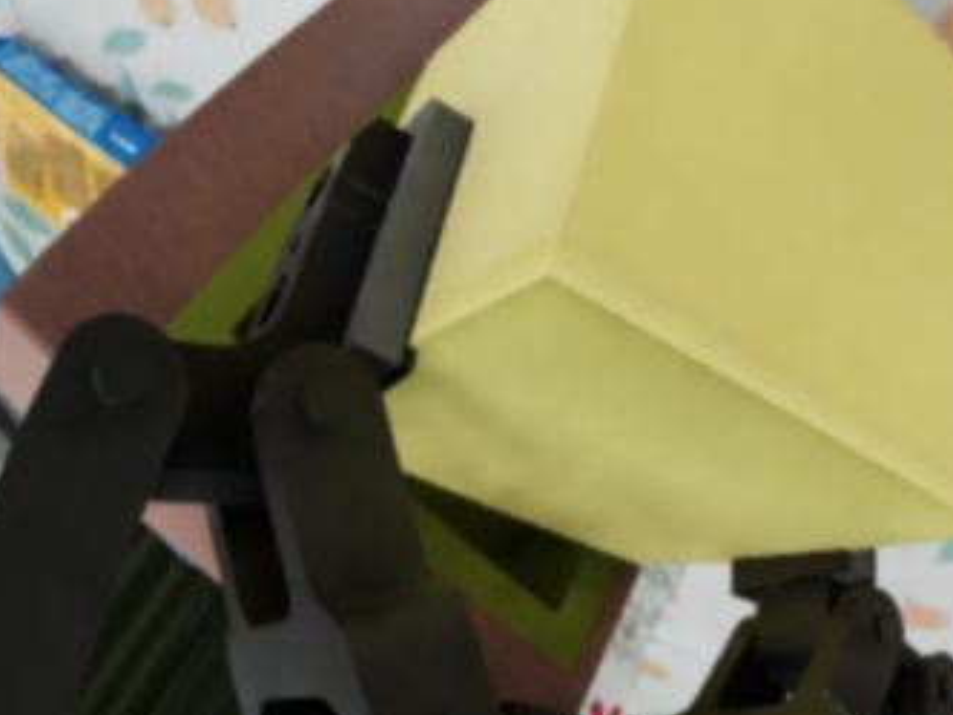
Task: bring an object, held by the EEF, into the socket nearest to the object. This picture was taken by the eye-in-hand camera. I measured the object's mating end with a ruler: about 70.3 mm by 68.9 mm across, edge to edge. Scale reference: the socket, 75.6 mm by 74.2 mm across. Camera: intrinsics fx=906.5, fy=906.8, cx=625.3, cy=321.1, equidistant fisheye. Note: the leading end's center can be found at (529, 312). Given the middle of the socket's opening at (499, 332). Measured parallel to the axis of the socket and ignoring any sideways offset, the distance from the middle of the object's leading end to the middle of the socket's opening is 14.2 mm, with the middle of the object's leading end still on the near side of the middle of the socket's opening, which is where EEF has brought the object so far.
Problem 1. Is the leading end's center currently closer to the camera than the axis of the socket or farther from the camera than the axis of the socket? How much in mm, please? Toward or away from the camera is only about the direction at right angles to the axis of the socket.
closer, 4.0 mm
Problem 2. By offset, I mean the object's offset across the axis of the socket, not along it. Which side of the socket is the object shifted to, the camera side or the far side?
The camera side, 4.0 mm.
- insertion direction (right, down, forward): [-0.68, 0.28, 0.68]
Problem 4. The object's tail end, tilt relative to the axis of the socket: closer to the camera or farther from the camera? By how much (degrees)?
closer, 6°
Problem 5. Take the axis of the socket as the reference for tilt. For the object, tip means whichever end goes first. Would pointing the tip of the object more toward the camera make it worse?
No
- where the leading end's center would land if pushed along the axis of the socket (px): (482, 334)
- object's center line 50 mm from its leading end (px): (735, 217)
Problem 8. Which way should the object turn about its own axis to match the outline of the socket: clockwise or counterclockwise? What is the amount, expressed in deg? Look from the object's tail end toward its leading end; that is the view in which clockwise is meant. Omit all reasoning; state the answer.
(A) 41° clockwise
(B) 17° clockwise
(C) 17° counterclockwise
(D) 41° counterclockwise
B
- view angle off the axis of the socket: 40°
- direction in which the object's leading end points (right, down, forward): [-0.62, 0.24, 0.75]
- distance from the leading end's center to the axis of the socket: 4.1 mm
